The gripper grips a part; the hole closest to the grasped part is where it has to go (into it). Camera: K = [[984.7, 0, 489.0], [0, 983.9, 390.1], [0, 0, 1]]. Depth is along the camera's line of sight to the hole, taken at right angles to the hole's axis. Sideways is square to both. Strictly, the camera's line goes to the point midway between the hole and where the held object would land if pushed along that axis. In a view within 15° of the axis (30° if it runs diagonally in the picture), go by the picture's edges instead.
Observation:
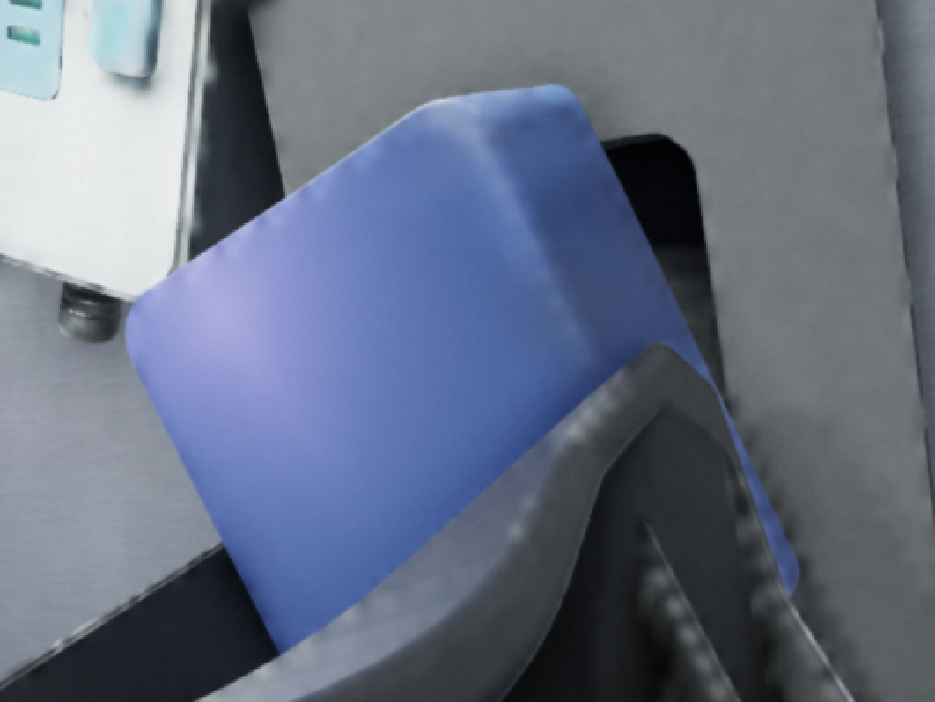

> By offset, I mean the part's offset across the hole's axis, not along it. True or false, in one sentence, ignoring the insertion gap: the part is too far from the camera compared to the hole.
False, it is not too far from the camera.
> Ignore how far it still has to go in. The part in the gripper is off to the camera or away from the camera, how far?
To the camera, 6 mm.
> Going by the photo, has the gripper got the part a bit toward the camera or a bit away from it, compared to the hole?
A bit toward the camera, 6 mm.
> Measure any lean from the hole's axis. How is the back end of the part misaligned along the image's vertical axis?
Tilted down
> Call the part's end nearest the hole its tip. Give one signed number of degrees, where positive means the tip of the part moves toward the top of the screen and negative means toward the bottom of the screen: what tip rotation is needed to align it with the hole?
-2
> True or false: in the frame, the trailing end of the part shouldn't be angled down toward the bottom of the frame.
True
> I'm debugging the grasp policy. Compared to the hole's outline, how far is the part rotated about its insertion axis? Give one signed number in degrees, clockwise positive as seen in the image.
-16°
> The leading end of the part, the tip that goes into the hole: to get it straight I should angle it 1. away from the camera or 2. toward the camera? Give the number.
1
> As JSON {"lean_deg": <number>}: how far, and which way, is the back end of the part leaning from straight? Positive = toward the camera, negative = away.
{"lean_deg": -6}
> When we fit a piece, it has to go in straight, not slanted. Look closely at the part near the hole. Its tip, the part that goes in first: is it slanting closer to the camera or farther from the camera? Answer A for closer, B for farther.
A
